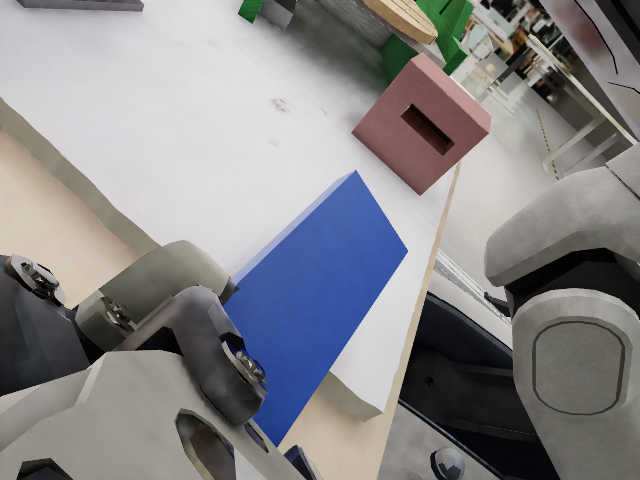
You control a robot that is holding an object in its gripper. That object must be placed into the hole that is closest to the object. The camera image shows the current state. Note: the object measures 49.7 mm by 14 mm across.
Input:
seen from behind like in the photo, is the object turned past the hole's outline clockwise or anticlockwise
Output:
clockwise

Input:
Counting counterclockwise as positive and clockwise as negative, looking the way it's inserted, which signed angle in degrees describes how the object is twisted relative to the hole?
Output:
-17°

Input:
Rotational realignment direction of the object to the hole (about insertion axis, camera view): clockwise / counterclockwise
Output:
counterclockwise

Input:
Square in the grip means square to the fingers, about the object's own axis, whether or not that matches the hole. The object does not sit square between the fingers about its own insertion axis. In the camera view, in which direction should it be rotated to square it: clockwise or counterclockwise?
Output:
Counterclockwise

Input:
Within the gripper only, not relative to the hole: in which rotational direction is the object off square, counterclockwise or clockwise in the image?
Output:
Clockwise

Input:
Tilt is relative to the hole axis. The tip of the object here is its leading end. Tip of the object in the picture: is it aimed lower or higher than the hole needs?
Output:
higher

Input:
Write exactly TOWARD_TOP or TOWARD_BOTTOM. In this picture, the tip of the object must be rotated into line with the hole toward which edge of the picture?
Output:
TOWARD_BOTTOM

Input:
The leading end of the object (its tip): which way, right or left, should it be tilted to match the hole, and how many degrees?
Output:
Left, 10°

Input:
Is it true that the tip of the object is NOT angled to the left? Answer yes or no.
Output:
yes
